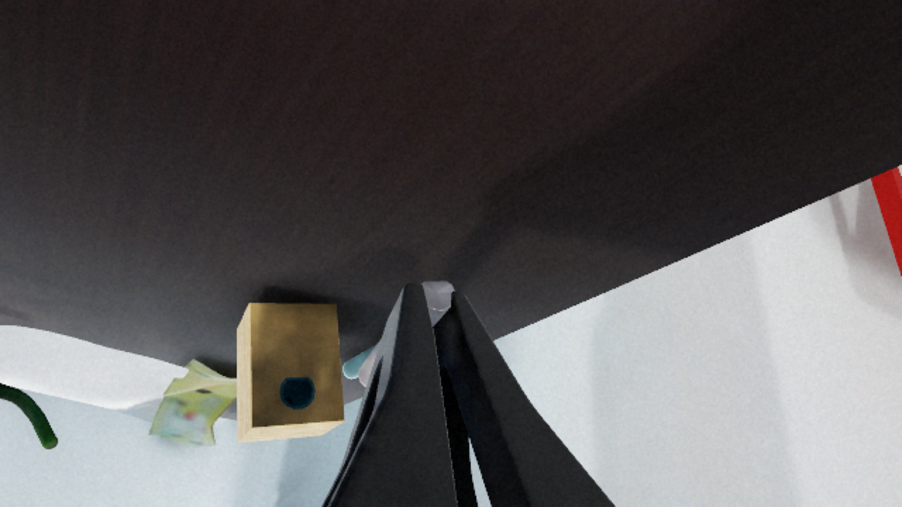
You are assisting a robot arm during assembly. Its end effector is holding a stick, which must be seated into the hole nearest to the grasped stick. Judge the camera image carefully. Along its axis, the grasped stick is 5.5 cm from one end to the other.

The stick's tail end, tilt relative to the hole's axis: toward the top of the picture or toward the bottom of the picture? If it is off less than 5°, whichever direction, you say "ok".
ok
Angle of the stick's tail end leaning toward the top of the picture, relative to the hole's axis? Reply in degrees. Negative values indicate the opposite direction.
3
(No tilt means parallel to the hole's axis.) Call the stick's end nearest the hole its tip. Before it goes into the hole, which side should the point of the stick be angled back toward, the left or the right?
It should be angled back toward the left.
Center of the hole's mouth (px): [297, 391]
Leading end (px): [371, 374]
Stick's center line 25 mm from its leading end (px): [396, 344]
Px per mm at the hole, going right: 3.4
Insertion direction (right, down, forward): [-0.43, 0.40, 0.81]
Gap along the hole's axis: 22.9 mm
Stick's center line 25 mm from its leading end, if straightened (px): [405, 350]
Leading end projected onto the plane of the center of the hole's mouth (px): [347, 392]
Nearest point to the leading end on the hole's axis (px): [316, 372]
